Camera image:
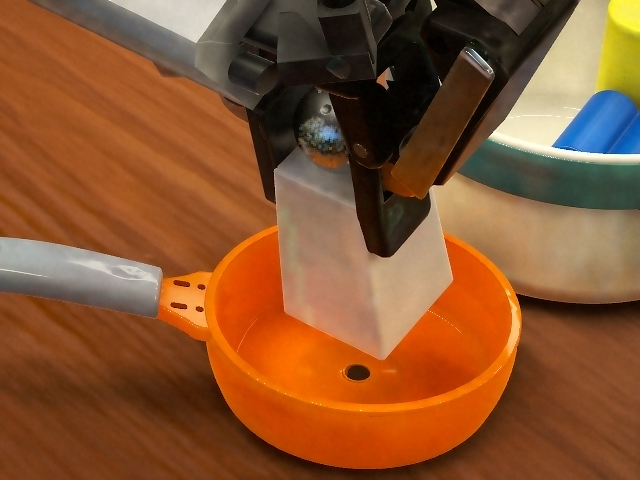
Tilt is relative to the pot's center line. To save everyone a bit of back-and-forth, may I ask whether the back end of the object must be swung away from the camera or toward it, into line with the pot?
Away

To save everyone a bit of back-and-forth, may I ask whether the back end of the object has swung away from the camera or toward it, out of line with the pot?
Toward

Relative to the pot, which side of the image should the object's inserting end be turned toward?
Left

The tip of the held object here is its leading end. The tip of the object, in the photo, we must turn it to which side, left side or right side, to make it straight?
left

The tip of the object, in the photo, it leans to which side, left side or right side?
right

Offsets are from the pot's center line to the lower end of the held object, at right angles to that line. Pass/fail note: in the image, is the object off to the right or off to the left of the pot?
Off to the right

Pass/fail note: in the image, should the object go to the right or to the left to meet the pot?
To the left

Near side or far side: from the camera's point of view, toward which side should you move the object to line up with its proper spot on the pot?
Far side

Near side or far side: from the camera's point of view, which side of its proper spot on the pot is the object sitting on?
Near side

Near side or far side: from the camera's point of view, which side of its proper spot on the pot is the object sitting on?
Near side
